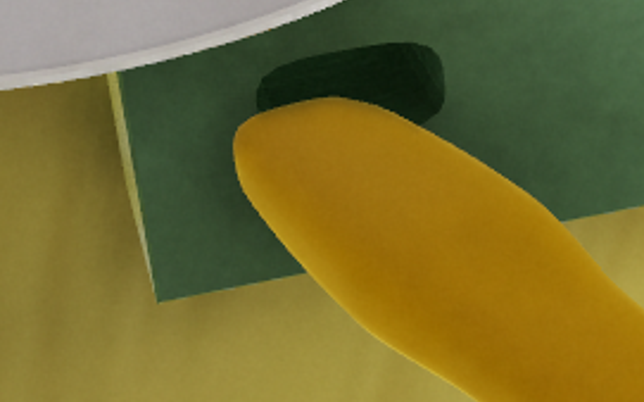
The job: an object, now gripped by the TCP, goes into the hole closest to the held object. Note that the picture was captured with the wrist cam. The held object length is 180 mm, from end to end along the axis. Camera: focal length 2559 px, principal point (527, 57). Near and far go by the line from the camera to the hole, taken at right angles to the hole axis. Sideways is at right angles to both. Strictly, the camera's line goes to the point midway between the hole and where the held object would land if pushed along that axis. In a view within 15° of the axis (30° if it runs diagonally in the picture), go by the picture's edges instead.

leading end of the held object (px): (285, 125)
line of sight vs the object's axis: 27°
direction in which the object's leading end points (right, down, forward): [-0.43, -0.27, 0.86]
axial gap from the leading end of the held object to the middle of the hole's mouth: 7 mm
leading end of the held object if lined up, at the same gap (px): (362, 116)
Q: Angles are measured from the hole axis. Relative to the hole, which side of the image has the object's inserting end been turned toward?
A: Left
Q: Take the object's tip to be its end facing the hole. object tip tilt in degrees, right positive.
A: -12
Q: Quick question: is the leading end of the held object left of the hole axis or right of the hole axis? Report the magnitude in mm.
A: left, 8 mm
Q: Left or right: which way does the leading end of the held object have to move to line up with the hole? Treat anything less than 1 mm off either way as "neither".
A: right
